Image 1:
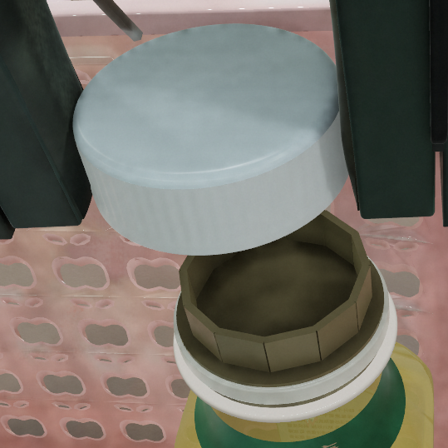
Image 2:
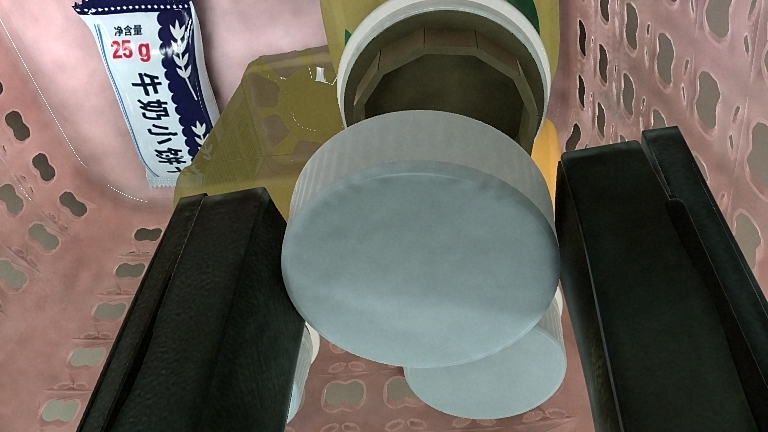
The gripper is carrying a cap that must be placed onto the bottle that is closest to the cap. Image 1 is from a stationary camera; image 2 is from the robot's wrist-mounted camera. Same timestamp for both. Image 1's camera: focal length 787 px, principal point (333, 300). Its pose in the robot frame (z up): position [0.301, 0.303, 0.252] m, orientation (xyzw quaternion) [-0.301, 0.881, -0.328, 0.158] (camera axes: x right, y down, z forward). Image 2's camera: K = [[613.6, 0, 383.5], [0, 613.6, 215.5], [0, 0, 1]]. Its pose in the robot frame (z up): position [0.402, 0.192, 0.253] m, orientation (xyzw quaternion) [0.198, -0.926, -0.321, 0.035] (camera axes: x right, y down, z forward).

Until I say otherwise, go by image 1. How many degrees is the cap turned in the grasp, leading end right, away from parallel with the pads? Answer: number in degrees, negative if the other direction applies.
-1
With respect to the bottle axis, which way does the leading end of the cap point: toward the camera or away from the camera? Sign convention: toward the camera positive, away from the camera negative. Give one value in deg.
-1
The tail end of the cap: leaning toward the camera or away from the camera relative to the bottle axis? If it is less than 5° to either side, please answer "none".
none
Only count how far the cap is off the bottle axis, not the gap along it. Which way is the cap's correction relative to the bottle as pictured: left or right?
Right
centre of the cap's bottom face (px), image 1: (223, 164)
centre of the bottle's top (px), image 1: (273, 266)
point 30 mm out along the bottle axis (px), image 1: (245, 120)
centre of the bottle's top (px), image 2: (443, 133)
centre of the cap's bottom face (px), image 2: (419, 223)
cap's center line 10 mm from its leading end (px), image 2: (418, 269)
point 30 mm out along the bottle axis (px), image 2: (446, 240)
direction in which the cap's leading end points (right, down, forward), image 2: [0.06, -0.62, 0.78]
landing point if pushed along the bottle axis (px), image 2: (421, 144)
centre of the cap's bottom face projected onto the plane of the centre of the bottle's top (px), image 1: (248, 273)
